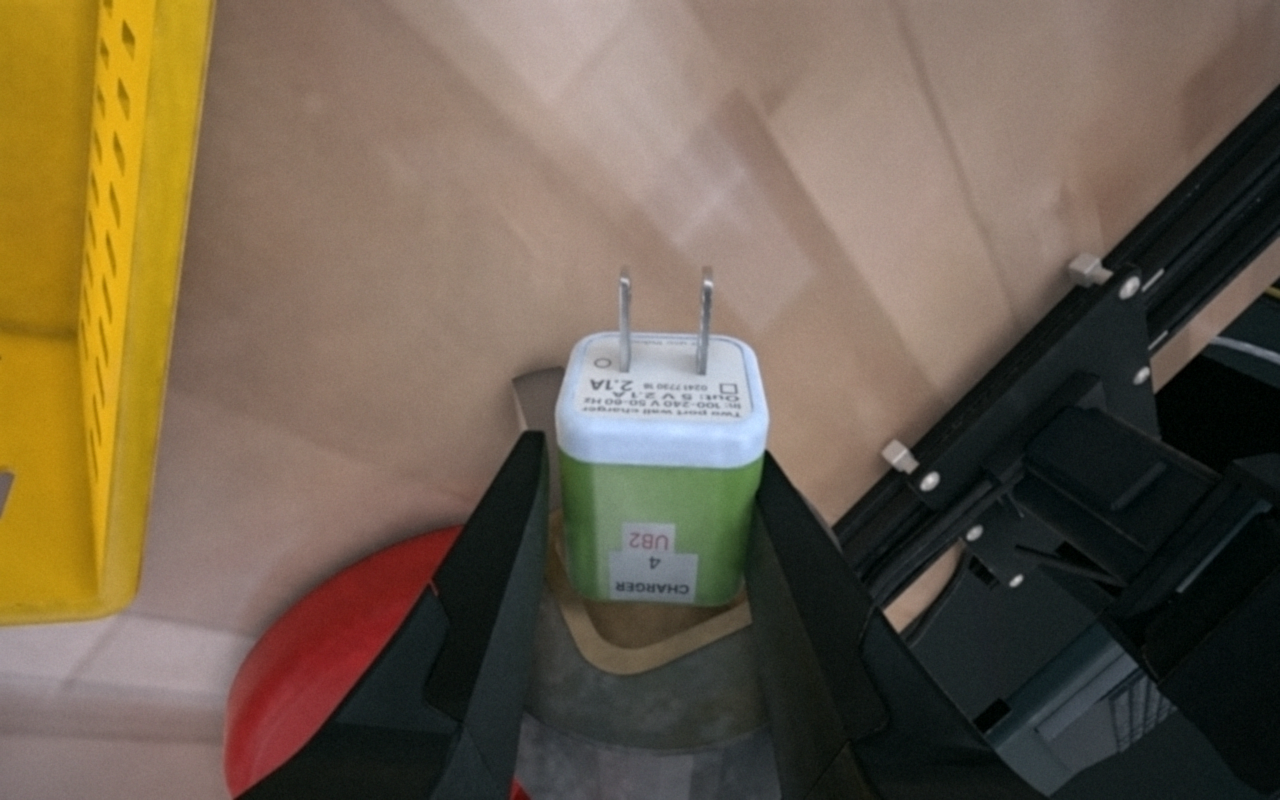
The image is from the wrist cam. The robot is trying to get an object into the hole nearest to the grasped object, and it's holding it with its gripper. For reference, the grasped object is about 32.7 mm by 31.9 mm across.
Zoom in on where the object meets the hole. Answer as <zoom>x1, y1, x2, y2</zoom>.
<zoom>280, 140, 930, 790</zoom>
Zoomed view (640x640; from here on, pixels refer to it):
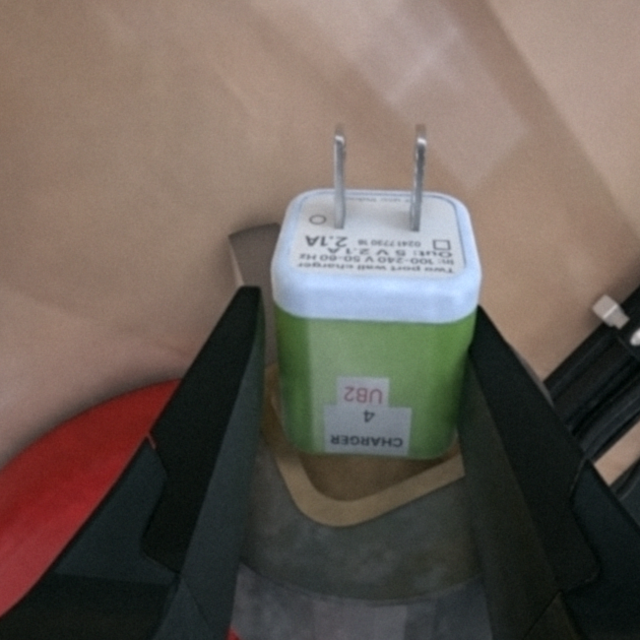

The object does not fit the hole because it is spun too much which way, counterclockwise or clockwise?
clockwise

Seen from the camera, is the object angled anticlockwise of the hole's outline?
No

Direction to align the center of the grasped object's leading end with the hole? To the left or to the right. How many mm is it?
0 mm

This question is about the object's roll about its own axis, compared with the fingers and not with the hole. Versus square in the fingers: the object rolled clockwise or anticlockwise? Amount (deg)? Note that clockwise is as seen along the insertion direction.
clockwise, 1°

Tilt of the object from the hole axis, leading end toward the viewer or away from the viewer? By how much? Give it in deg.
toward, 4°

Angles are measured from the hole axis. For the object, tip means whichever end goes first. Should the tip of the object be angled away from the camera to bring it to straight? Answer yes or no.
yes

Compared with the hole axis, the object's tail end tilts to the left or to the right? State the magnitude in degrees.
0°
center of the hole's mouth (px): (370, 409)
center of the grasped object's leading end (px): (371, 398)
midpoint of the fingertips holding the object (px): (373, 322)
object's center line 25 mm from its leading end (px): (374, 298)
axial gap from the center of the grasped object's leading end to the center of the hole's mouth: 4 mm
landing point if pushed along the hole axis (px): (370, 410)
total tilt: 4°
